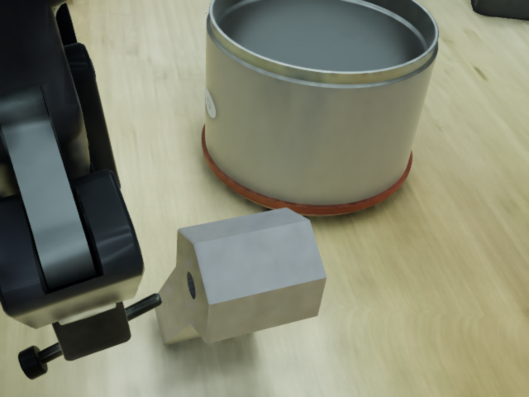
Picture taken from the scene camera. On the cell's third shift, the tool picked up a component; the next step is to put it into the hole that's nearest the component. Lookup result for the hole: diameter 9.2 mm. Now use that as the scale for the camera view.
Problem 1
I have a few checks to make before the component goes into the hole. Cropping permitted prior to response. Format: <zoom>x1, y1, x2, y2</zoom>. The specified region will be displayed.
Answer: <zoom>100, 230, 210, 340</zoom>
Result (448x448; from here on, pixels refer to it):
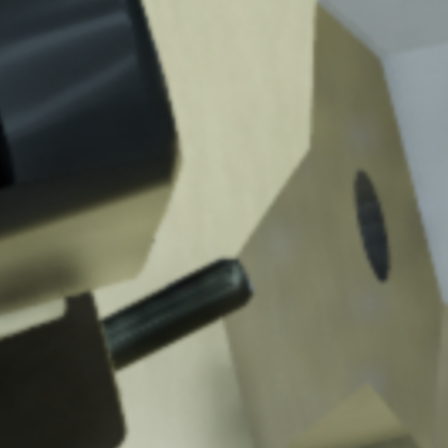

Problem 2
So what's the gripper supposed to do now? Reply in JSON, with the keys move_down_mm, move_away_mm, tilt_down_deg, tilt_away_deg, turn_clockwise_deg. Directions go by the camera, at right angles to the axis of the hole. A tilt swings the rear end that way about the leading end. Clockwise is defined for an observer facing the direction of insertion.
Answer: {"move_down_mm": -1.7, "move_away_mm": 3.2, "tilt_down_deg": -14, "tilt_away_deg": -16, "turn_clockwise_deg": 0}
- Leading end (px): (245, 275)
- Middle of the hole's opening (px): (371, 225)
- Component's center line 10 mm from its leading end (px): (129, 334)
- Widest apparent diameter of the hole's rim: 114 px
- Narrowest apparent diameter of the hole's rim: 26 px
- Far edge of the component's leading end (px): (247, 273)
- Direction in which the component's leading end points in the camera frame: [0.89, -0.45, 0.08]
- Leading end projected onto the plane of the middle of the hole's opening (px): (385, 244)
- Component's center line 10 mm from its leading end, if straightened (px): (119, 304)
